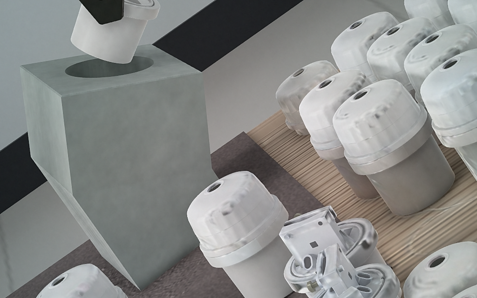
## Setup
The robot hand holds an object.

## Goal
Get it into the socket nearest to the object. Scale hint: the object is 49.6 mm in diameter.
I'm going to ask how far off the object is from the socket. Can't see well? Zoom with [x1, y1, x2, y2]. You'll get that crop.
[40, 0, 250, 210]
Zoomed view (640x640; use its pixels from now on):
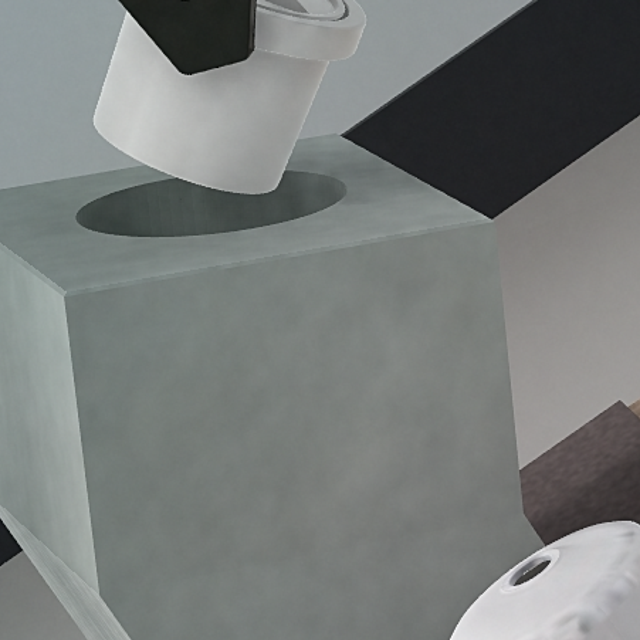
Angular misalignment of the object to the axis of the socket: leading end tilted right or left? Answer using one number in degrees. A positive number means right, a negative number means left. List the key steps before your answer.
Leading end at (185, 152)
10 mm back along its center line: (202, 106)
If it were straight, that would be at (180, 103)
The difference has a component of 21.4 px right
At about 5.02 px/mm, that's 21.4 / 5.02 = 4.3 mm
Its rear end leans asin(4.3 / 10) = 25° that way, so its leading end points left
Answer: -25
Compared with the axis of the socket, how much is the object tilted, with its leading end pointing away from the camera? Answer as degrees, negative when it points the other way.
5
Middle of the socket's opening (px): (211, 202)
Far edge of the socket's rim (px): (208, 173)
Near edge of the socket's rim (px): (215, 233)
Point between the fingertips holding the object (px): (238, 35)
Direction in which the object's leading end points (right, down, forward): [-0.35, 0.89, 0.30]
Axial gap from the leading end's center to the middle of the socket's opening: 10.9 mm
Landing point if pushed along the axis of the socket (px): (191, 204)
